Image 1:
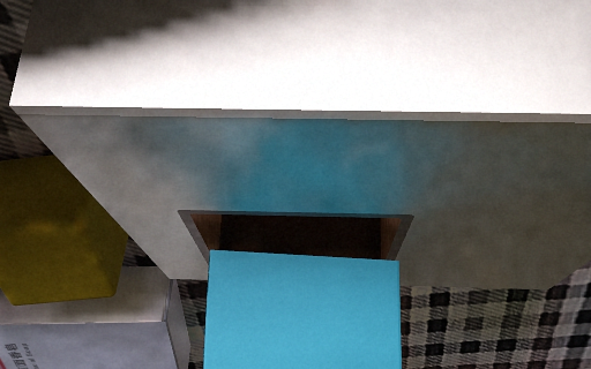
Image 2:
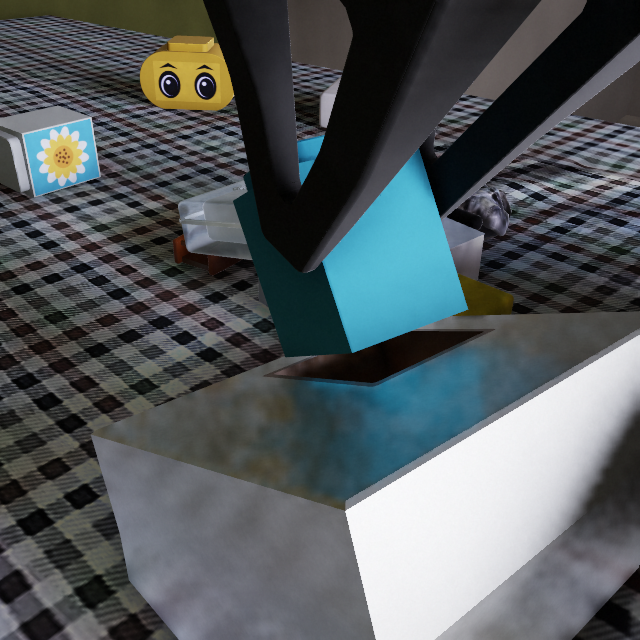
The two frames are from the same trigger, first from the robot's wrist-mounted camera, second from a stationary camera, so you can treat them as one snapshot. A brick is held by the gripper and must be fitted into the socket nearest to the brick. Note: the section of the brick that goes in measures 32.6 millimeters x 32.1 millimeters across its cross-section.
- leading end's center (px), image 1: (294, 267)
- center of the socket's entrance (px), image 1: (297, 246)
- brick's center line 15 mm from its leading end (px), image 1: (291, 349)
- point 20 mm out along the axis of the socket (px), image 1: (292, 353)
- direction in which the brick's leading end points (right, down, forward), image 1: [0.03, -0.96, 0.27]
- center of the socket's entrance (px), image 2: (376, 353)
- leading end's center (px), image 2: (373, 335)
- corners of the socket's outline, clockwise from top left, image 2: (270, 374), (378, 331), (487, 330), (374, 383)
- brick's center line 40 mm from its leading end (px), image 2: (322, 164)
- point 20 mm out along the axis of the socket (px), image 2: (357, 267)
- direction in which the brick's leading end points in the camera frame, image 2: [0.29, 0.95, 0.07]
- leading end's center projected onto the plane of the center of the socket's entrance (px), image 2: (377, 352)
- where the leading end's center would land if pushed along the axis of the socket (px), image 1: (295, 246)
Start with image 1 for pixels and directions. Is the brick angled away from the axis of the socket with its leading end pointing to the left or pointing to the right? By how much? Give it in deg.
left, 0.5°
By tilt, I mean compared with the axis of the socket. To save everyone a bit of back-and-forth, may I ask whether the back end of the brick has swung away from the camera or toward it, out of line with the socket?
Away
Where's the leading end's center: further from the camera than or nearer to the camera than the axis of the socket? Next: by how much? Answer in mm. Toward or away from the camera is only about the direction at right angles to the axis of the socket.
further, 0.1 mm
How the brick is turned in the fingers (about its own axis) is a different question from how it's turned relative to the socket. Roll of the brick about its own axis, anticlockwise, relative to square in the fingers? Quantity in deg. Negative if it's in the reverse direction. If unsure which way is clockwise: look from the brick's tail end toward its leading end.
-6.6
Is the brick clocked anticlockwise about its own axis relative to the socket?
no
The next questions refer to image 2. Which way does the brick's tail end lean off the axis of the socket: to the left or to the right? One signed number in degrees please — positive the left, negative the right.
4.3
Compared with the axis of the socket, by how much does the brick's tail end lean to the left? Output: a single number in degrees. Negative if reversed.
4.3
